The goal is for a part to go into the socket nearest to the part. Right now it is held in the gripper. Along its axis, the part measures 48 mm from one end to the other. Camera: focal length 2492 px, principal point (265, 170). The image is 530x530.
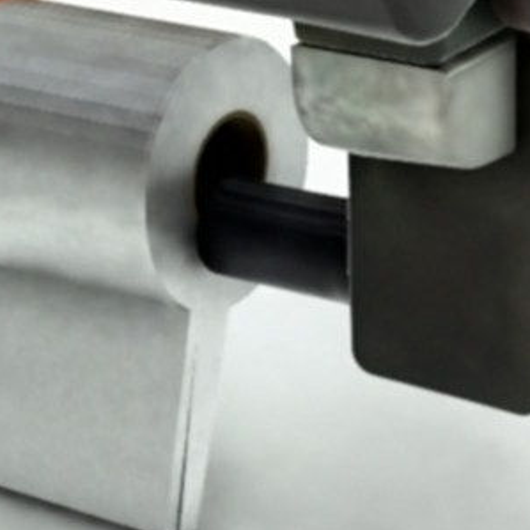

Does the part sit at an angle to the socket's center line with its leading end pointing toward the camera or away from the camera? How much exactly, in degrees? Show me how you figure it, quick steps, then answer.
If it were straight, the part would be seen about 56° from end-on
It's seen about 55° from end-on
Its rear end leans 56 - 55 = 1° toward the camera, so its leading end points away from the camera
Answer: away, 1 degree

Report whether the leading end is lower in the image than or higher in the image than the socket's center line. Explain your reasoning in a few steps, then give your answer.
Leading end at (224, 224), socket at (230, 176)
Gap along the axis ≈ 0.2 mm
Pushed straight in, it lands at (222, 224)
Its miss has a component of 48.7 px down in the image
Scale that way ≈ 9.39 px/mm
Offset = 48.7 / 9.39 = 5.2 mm
Answer: lower

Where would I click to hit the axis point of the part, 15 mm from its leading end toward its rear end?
(341, 250)

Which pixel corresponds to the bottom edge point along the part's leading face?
(213, 274)

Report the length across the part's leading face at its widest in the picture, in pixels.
101 px

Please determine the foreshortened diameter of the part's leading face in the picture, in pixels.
57 px

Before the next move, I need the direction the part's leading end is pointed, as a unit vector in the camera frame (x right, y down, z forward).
[-0.81, -0.16, 0.56]

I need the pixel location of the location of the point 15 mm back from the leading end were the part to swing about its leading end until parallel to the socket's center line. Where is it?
(341, 251)
